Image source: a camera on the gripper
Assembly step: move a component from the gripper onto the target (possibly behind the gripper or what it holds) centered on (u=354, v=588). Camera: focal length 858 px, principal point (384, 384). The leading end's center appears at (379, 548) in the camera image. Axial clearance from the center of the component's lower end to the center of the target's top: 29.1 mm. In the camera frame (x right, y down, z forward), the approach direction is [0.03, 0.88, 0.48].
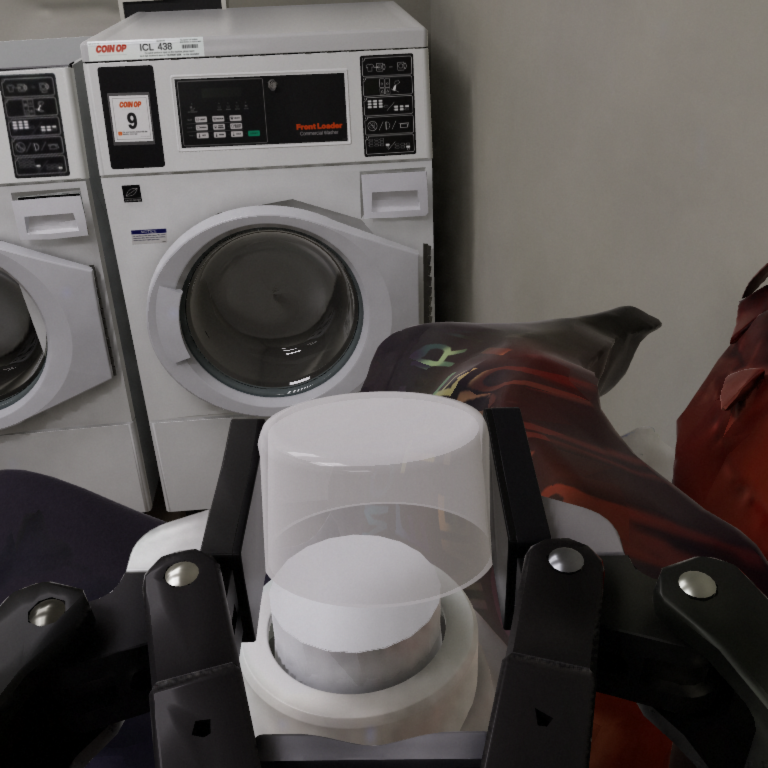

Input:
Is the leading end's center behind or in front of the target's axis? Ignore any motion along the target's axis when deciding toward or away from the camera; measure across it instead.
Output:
In front
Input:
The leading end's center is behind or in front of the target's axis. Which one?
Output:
In front
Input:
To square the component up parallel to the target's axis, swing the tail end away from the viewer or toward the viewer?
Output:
Toward
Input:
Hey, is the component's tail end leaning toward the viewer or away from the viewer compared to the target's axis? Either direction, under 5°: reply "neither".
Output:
Away
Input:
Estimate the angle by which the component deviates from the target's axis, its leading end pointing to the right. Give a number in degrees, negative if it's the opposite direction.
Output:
0.0
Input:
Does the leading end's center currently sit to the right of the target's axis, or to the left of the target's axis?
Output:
Right
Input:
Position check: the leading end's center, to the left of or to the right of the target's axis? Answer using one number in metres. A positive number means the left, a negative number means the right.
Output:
-0.0057
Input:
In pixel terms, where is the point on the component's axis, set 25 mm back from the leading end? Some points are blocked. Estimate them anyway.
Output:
(374, 427)
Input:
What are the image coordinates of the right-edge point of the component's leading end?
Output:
(496, 542)
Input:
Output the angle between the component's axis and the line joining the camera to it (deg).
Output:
64.3°
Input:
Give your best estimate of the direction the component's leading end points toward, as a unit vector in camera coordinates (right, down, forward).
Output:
[0.04, 0.97, 0.26]
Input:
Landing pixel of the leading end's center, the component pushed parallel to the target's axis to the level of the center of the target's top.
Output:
(383, 656)
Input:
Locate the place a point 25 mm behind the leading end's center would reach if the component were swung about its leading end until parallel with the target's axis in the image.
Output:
(375, 441)
